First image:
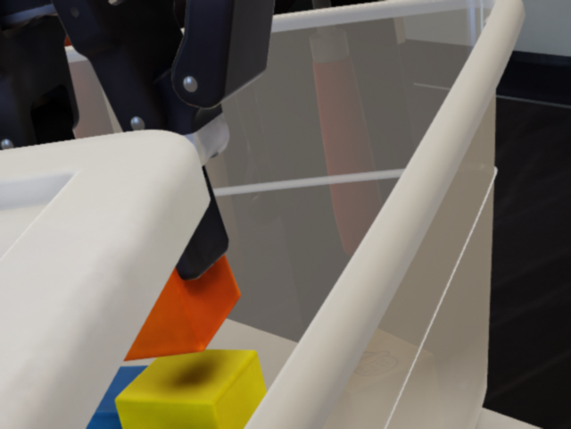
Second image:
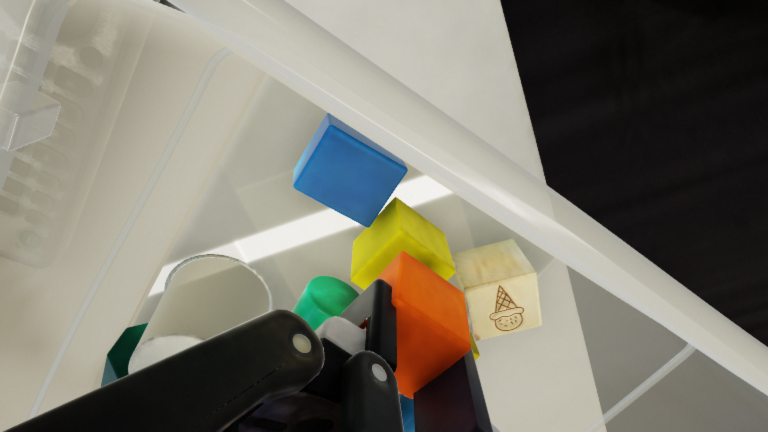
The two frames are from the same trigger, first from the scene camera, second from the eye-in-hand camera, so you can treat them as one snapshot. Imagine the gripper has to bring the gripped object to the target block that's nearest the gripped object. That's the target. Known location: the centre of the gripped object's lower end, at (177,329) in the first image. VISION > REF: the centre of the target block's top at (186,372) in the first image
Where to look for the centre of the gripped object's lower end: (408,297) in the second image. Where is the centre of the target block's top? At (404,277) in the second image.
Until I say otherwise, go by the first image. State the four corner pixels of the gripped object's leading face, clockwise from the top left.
(153,307), (243,295), (204,353), (109,364)
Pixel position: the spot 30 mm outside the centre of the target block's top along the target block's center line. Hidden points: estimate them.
(163,272)
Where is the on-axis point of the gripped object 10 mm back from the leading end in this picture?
(165,297)
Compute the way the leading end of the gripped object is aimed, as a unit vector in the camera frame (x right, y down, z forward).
[0.31, 0.88, 0.36]
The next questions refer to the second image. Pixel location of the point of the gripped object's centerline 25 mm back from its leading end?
(406,347)
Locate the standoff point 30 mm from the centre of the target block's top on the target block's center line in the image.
(413,329)
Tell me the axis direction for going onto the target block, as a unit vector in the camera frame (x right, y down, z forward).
[-0.06, -0.44, 0.90]
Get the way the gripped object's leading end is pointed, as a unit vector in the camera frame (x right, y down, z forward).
[0.07, -0.44, 0.89]
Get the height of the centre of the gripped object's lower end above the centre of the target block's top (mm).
13.0 mm
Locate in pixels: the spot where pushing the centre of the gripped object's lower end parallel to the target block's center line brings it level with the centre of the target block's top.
(404,277)
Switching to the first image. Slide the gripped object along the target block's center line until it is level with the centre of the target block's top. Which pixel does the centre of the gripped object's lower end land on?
(187,372)
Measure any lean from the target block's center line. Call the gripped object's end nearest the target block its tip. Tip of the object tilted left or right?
Right
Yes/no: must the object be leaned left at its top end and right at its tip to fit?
no
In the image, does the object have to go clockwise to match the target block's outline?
Yes.
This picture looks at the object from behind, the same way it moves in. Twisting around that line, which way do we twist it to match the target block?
Clockwise.
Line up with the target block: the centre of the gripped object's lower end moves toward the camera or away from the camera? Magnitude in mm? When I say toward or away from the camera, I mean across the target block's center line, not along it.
toward, 0.1 mm
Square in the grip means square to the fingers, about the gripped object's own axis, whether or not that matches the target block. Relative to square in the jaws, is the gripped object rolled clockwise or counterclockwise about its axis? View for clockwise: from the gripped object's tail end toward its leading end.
counterclockwise
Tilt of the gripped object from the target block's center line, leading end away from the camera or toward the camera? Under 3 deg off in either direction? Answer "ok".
ok
